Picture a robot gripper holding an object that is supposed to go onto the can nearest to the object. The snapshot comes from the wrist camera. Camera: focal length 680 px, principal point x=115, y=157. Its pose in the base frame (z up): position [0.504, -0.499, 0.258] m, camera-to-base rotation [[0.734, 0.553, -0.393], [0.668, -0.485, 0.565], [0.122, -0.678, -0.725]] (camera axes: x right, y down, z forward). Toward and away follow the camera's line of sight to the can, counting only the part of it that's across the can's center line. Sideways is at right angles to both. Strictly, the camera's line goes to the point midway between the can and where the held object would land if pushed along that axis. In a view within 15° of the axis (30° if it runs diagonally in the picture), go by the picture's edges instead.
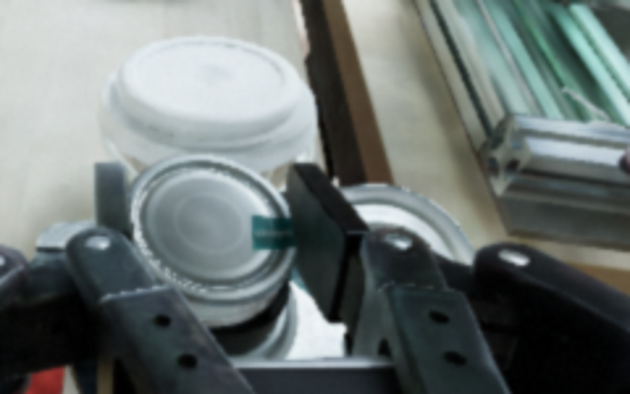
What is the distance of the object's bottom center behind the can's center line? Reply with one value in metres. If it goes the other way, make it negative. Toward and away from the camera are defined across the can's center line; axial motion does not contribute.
0.0002

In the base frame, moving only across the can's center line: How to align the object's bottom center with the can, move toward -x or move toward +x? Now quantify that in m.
0.0053 m +x

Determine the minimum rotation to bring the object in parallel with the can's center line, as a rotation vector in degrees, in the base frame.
[-3, -1, 0]

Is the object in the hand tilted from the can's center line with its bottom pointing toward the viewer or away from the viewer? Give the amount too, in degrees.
4 deg away

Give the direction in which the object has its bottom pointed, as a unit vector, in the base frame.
[-0.03, 0.06, -1.00]

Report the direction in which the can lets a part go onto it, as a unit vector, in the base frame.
[0.00, 0.00, -1.00]

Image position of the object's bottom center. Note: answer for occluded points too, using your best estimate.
x=199, y=250

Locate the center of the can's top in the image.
x=217, y=266

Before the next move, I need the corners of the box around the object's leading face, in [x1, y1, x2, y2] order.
[115, 183, 283, 329]

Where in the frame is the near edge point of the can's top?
x=194, y=327

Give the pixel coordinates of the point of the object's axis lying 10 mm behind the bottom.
x=207, y=228

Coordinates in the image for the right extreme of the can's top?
x=290, y=296

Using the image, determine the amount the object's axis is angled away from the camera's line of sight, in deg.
34

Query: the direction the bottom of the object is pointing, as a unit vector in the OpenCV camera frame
[-0.10, 0.63, 0.77]

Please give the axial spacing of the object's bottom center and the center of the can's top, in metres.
0.0030

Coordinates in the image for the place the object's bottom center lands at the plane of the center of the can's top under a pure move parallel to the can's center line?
x=197, y=257

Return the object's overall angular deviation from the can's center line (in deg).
4
